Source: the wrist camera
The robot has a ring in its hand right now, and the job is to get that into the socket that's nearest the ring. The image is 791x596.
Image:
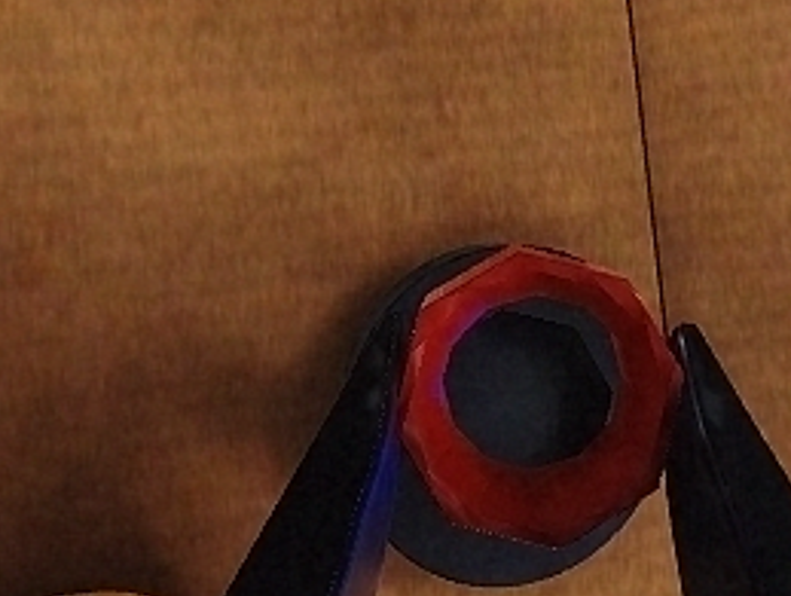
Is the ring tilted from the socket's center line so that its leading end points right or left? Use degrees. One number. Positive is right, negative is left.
13

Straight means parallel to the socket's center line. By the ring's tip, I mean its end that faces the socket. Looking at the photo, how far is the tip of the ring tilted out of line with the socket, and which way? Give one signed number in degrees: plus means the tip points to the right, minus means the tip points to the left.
13°

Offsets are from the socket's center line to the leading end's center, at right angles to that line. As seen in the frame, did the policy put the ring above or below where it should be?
Above

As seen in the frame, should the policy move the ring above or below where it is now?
Below
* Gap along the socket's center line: 31.5 mm

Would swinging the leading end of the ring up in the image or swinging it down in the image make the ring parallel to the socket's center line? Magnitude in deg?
Down, 2 deg
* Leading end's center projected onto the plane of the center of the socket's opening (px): (477, 339)
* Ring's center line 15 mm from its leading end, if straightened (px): (567, 395)
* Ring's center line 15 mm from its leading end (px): (539, 400)
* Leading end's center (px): (530, 372)
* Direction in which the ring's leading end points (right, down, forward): [-0.06, 0.04, 1.00]
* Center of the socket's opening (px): (516, 414)
